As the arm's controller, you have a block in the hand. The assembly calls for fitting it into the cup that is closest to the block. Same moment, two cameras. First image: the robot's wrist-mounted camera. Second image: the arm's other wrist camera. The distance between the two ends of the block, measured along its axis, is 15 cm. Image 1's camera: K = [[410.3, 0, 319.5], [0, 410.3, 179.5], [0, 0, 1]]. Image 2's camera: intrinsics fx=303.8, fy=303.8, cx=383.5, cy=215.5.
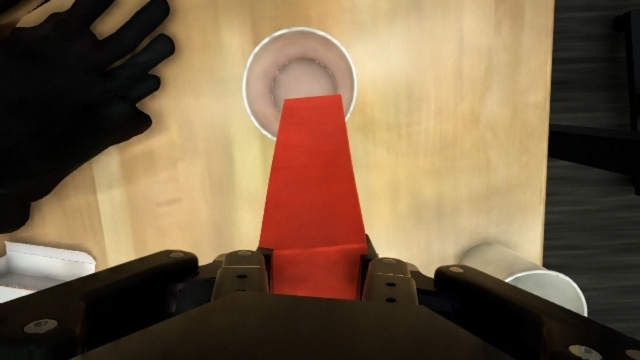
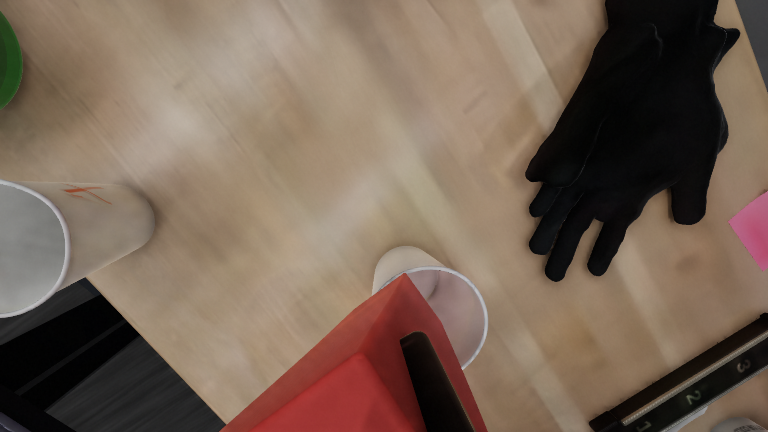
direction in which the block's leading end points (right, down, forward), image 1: [-0.02, -0.51, 0.86]
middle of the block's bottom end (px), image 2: [397, 315]
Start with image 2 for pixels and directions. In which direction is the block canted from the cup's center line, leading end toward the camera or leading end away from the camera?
away
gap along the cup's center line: 9.4 mm
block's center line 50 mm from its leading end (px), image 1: [315, 156]
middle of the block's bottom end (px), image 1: [315, 121]
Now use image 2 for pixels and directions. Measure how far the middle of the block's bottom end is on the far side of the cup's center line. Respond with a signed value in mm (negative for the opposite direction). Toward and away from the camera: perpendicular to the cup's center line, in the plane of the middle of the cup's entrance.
-19.7
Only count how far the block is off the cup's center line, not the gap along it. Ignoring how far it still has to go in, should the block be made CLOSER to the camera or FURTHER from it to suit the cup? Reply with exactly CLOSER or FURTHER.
FURTHER
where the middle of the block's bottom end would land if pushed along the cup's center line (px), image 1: [315, 121]
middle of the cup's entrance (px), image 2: [427, 327]
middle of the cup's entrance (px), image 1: [299, 88]
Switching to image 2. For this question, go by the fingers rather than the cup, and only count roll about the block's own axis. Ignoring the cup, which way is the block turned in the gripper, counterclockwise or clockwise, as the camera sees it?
It's turned counterclockwise in the gripper.
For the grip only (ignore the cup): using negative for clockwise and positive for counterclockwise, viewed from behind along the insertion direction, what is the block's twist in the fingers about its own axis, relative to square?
8°
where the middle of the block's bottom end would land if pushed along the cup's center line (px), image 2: [395, 308]
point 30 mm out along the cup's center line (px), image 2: [440, 357]
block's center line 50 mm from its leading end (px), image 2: [391, 339]
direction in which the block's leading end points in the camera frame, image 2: [0.10, 0.13, 0.99]
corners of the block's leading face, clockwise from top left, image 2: [354, 308], [405, 271], [442, 323], [389, 361]
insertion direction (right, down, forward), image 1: [0.00, -0.19, 0.98]
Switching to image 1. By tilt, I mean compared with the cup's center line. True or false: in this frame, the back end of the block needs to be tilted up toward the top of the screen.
True
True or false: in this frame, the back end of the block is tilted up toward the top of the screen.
False
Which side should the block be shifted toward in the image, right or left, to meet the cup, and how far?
Left, 10.4 mm
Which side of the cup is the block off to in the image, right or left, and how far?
Right, 10.4 mm
